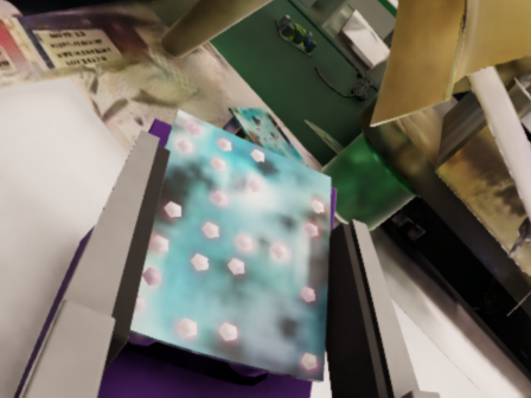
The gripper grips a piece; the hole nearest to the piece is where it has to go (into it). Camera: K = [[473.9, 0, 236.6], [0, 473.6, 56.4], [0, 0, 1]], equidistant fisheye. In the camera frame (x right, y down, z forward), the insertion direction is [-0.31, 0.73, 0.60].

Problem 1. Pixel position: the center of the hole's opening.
[213, 275]

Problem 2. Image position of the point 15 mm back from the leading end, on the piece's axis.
[239, 242]

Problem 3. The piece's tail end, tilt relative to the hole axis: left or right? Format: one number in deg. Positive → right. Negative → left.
8

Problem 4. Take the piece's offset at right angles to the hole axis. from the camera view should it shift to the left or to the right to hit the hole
to the right

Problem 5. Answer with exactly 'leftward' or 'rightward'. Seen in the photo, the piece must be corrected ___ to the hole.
rightward

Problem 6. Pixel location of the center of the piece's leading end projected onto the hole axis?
[216, 269]

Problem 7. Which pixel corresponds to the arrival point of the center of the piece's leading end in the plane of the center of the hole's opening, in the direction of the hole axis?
[206, 273]

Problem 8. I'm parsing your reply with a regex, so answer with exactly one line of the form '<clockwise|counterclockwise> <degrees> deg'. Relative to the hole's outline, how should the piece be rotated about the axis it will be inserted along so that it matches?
clockwise 4 deg

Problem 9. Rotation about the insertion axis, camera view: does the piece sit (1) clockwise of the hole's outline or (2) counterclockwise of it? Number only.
2

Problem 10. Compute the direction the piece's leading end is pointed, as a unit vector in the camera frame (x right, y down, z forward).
[-0.45, 0.67, 0.59]

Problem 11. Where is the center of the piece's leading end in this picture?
[209, 267]

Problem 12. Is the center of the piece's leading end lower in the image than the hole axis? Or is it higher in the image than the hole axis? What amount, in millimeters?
higher, 0.2 mm

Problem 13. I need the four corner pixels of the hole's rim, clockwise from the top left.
[172, 171], [297, 218], [264, 392], [102, 339]

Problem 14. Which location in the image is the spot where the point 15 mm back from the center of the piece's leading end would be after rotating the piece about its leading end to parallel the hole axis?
[229, 239]
